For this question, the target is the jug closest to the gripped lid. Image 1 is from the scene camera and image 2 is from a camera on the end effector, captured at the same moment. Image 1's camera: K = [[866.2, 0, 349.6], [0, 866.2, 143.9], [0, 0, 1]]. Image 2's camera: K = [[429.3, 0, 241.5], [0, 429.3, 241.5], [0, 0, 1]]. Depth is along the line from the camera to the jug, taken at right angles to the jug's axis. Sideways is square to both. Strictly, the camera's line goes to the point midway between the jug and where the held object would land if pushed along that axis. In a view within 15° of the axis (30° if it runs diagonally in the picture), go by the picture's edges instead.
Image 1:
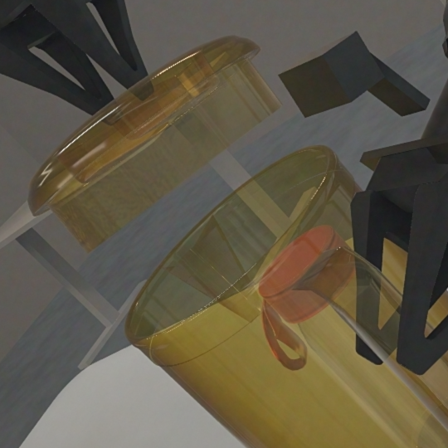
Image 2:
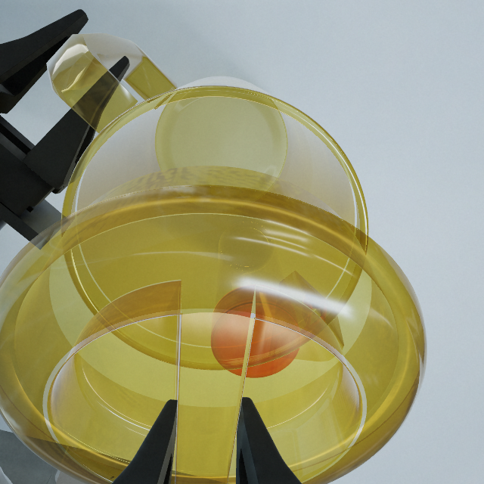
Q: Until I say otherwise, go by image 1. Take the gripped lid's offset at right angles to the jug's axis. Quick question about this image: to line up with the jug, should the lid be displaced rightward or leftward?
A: It should be displaced leftward.

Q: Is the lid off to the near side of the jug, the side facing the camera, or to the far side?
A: far

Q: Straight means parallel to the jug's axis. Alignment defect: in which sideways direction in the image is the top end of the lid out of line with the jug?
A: Right

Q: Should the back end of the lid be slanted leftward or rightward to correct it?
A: It should be slanted leftward.

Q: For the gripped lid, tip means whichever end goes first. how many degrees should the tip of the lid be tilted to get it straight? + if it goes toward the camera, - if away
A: -10°

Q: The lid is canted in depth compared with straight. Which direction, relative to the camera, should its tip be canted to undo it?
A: Away from the camera
